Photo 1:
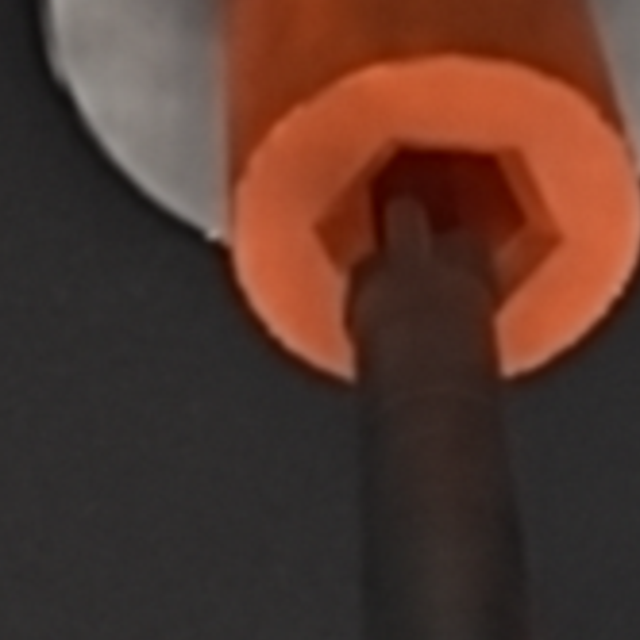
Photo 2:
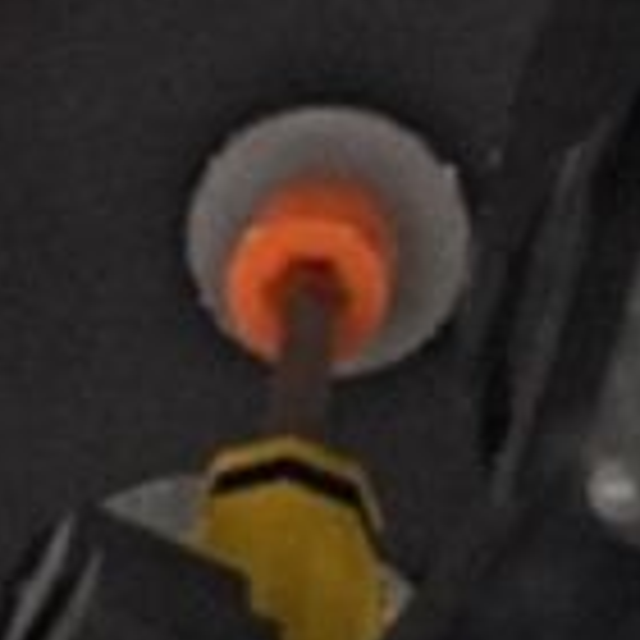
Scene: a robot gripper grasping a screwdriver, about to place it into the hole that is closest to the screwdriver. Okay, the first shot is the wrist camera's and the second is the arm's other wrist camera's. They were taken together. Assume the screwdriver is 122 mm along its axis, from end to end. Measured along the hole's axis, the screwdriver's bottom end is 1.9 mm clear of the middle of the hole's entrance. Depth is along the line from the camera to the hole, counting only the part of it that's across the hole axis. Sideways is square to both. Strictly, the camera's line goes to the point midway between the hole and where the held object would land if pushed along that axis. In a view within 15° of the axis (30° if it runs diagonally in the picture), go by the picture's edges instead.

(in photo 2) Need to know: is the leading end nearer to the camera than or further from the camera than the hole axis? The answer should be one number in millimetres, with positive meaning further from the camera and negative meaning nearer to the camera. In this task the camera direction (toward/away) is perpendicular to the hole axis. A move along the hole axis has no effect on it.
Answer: -0.7

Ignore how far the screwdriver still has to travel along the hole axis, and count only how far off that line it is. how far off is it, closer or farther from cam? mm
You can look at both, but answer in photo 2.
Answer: closer, 0.7 mm

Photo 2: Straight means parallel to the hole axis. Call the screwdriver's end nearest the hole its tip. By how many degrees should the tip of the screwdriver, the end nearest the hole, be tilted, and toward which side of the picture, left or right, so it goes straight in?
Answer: 7° to the right

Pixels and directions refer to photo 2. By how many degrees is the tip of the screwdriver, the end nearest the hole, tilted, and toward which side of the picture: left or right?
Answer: 7° to the left

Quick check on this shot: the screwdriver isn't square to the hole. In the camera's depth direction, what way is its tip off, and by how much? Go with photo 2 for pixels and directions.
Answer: Toward the camera, 8°

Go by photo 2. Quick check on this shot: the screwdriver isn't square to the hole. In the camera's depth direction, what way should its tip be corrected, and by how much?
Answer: Away from the camera, 8°
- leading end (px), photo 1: (418, 252)
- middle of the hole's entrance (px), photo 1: (438, 233)
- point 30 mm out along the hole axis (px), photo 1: (487, 535)
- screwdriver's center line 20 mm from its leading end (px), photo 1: (429, 401)
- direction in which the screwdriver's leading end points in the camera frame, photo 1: [-0.05, -0.34, 0.94]
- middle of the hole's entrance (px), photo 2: (305, 293)
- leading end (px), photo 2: (312, 296)
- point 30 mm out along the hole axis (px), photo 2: (281, 350)
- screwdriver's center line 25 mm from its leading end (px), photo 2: (303, 367)
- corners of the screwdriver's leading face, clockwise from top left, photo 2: (302, 270), (341, 287), (322, 321), (283, 304)
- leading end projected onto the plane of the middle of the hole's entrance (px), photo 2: (314, 292)
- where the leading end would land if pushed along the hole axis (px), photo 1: (416, 235)
